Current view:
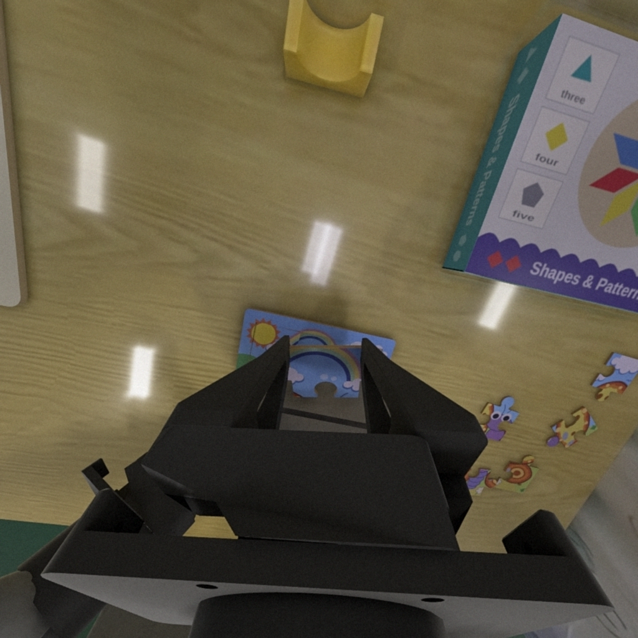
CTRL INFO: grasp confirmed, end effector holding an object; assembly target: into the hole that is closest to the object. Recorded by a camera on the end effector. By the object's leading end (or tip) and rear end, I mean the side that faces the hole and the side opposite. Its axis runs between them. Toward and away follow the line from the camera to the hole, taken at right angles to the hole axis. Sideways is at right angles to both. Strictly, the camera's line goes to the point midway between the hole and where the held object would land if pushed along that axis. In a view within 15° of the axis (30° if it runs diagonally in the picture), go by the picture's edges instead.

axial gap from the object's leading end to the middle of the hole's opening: 14.0 mm
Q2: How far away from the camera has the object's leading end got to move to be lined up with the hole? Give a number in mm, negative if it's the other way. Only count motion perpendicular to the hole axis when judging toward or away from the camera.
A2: -6.3
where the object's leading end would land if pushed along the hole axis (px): (320, 408)
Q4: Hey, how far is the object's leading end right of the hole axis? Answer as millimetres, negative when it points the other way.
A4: -2.5
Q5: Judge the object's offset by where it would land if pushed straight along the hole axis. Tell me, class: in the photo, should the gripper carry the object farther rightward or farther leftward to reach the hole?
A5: It should carry it farther rightward.
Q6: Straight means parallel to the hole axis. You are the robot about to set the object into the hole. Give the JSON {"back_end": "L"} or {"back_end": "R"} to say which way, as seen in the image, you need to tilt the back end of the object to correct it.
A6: {"back_end": "R"}
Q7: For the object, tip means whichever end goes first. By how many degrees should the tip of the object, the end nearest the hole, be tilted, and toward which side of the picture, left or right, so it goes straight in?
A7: 15.5° to the left
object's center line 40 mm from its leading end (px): (325, 349)
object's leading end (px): (325, 395)
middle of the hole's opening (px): (320, 417)
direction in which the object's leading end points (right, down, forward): [0.03, 0.84, 0.55]
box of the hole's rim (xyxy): [265, 403, 373, 430]
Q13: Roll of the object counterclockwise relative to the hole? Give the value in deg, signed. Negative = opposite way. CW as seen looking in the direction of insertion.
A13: 0.0
